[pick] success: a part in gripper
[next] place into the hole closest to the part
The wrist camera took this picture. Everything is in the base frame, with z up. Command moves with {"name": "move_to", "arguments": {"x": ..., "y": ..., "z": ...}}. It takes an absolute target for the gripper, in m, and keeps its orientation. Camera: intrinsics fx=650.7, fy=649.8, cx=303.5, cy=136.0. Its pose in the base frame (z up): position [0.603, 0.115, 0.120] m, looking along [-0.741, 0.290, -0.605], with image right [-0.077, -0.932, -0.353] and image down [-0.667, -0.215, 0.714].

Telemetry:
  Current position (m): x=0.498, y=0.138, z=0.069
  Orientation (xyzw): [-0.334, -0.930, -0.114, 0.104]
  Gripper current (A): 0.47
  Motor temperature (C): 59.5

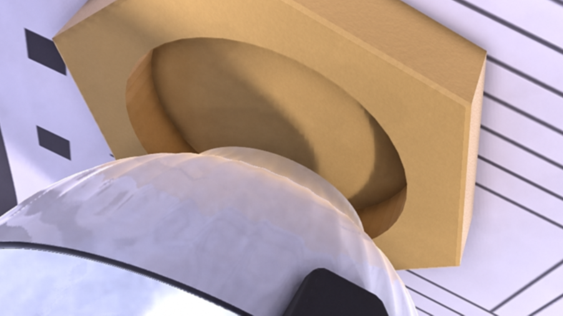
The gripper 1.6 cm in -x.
{"name": "move_to", "arguments": {"x": 0.482, "y": 0.138, "z": 0.069}}
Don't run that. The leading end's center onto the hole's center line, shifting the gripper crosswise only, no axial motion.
{"name": "move_to", "arguments": {"x": 0.508, "y": 0.145, "z": 0.069}}
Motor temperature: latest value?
59.5 C
